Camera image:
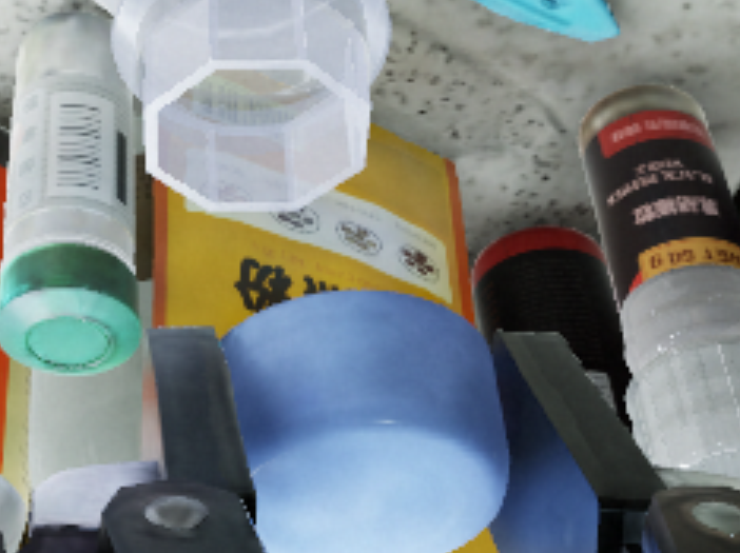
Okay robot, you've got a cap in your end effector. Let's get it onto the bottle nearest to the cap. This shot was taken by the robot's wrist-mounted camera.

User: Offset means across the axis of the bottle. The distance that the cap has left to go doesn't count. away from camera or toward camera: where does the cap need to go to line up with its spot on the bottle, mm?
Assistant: toward camera, 16 mm

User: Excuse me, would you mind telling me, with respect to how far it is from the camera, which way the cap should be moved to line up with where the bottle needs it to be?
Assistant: Nearer the camera

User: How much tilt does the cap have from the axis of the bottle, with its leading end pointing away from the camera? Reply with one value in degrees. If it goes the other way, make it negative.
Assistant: 2

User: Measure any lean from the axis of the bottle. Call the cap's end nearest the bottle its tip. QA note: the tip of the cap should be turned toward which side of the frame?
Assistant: Right

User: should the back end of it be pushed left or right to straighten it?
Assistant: left
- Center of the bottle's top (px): (255, 139)
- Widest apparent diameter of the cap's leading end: 297 px
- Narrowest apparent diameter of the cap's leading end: 174 px
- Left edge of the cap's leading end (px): (196, 394)
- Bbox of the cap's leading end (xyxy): [196, 287, 492, 464]
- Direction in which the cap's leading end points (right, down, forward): [-0.02, -0.68, 0.73]
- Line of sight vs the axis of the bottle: 47°
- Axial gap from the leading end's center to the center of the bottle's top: 22 mm
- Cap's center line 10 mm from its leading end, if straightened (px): (351, 462)
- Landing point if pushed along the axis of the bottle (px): (327, 223)
